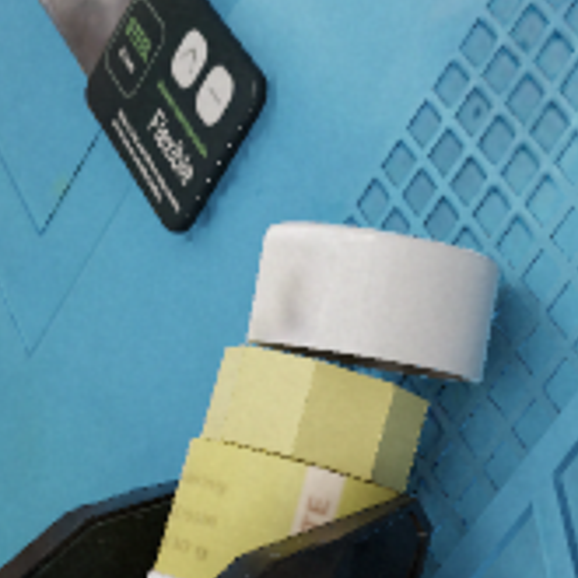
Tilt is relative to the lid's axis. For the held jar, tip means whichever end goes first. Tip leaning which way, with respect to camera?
Away from the camera.

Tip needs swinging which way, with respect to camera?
Toward the camera.

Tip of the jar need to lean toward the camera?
Yes

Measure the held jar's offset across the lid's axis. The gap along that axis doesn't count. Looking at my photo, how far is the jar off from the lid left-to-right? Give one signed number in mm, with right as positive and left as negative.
-5.0 mm

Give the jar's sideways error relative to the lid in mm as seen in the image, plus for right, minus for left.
-5.0 mm

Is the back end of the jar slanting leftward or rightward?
It slants leftward.

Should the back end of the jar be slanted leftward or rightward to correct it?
It should be slanted rightward.
